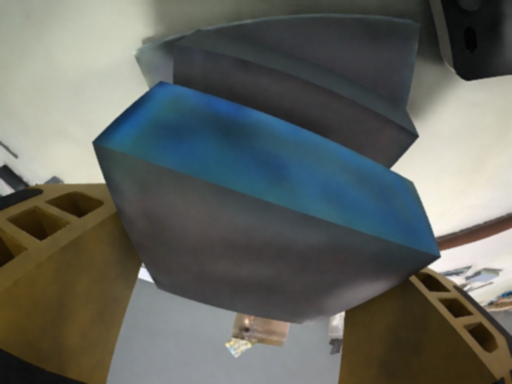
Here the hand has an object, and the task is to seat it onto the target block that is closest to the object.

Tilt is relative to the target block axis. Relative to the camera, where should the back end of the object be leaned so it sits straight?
Away from the camera
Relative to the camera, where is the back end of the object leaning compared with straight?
Toward the camera
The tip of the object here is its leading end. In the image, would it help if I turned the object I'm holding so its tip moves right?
Yes
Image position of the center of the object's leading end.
[264, 219]
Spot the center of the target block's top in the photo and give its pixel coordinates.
[278, 155]
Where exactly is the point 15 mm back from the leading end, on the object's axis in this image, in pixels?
[259, 260]
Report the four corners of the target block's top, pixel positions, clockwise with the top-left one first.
[173, 43], [422, 137], [334, 222], [174, 173]
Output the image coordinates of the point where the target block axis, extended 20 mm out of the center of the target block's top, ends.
[271, 195]
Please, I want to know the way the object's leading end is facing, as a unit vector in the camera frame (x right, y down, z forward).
[0.13, -0.72, 0.68]
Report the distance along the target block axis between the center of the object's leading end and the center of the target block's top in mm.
29.7 mm
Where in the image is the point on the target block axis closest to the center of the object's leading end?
[266, 219]
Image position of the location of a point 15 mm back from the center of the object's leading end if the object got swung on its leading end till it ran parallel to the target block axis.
[256, 262]
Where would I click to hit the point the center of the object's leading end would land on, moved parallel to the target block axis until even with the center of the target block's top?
[277, 155]
